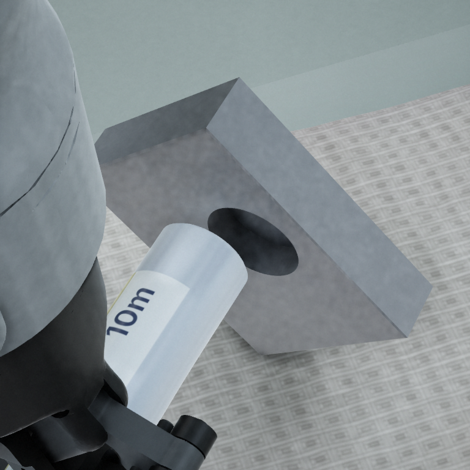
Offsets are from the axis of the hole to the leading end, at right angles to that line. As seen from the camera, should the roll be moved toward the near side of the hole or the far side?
near
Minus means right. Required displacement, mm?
-13.1 mm
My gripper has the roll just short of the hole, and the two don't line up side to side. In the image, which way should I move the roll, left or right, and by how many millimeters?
Right, 13.1 mm
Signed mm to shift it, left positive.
-13.1 mm
